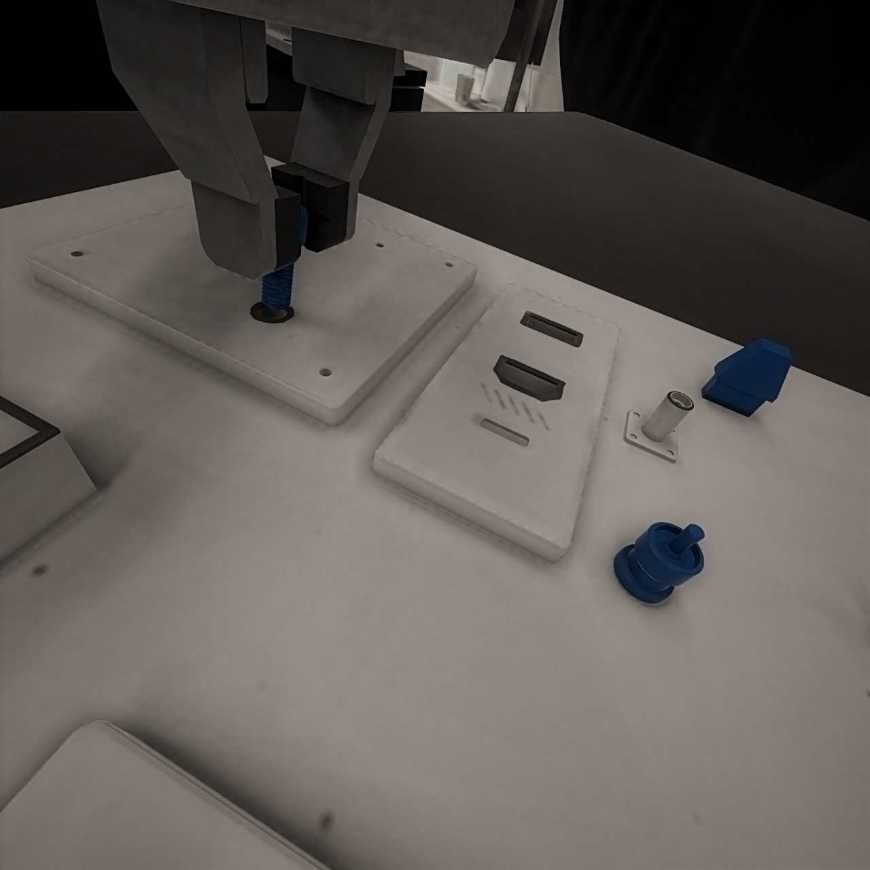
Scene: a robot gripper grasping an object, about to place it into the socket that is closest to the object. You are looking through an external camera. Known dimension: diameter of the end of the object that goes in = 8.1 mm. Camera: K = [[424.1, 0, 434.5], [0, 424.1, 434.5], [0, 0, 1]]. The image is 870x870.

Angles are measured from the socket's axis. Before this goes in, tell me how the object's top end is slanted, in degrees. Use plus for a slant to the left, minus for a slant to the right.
-6°

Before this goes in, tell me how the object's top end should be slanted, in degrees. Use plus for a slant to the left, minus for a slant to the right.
+6°

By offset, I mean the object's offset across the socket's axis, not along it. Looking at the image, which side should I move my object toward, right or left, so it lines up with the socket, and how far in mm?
Left, 1 mm

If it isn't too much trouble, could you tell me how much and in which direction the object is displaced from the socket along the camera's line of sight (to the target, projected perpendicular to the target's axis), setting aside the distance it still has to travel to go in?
2 mm toward the camera
